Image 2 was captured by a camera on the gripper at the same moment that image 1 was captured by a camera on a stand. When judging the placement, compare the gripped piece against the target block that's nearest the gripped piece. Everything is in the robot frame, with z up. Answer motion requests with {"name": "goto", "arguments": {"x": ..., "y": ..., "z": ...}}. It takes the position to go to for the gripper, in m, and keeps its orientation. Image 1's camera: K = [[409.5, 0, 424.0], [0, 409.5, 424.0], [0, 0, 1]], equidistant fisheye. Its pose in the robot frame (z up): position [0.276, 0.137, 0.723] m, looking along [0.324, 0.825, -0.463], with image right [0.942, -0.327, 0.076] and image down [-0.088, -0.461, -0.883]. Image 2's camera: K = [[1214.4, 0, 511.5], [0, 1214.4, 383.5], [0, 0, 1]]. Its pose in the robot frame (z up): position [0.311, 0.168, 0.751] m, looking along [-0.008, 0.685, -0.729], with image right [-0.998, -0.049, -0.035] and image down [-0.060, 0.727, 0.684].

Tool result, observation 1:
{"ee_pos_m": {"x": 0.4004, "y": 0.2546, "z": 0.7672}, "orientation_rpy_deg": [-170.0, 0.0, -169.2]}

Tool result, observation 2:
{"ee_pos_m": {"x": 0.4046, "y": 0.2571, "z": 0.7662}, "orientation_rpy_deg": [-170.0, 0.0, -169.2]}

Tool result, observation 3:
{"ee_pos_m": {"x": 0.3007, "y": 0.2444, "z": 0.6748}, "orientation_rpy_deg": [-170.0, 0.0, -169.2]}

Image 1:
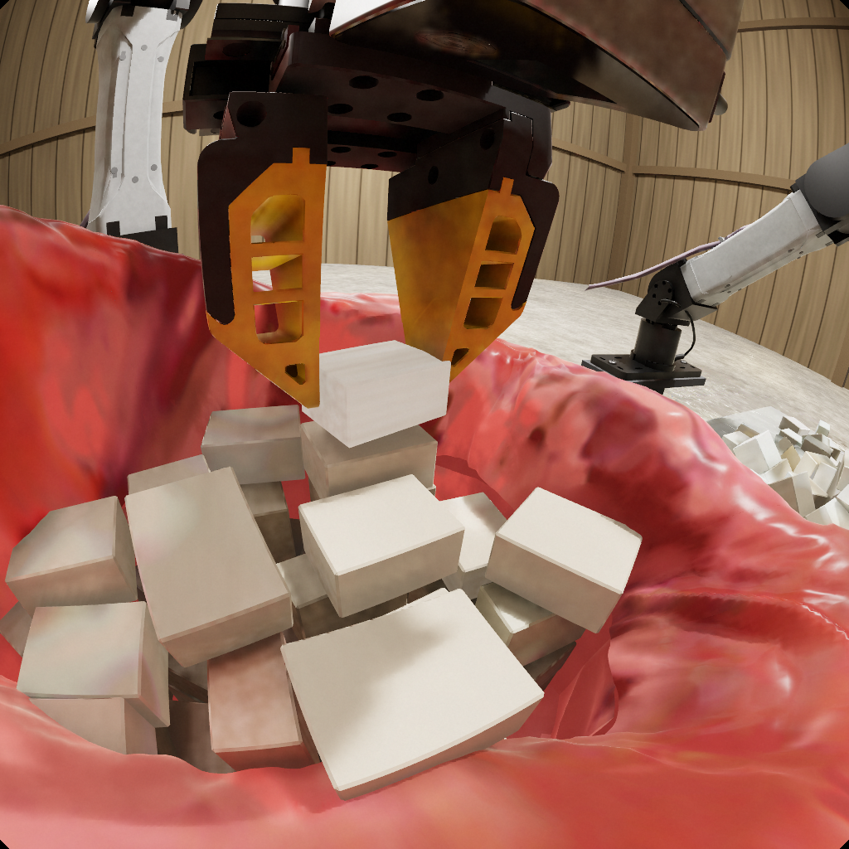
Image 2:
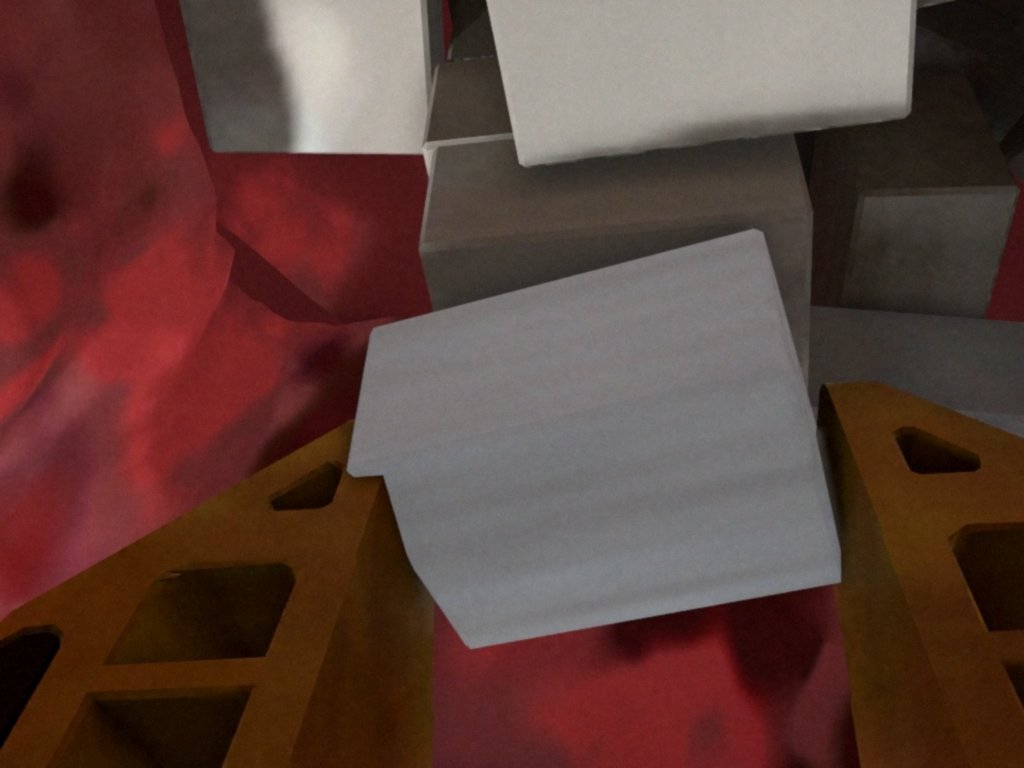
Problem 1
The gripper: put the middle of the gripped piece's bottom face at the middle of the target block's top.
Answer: {"name": "goto", "arguments": {"x": 0.2985, "y": 0.2444, "z": 0.6689}}
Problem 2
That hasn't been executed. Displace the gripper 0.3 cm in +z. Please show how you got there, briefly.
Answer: Now at {"x": 0.3007, "y": 0.2444, "z": 0.6748}
Move by {"x": 0.0000, "y": 0.0000, "z": 0.0030}
x: 0.3007 + 0.0000 = 0.3007
y: 0.2444 + 0.0000 = 0.2444
z: 0.6748 + 0.0030 = 0.6778
=> {"name": "goto", "arguments": {"x": 0.3007, "y": 0.2444, "z": 0.6778}}
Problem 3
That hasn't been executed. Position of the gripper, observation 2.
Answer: {"x": 0.4046, "y": 0.2571, "z": 0.7662}
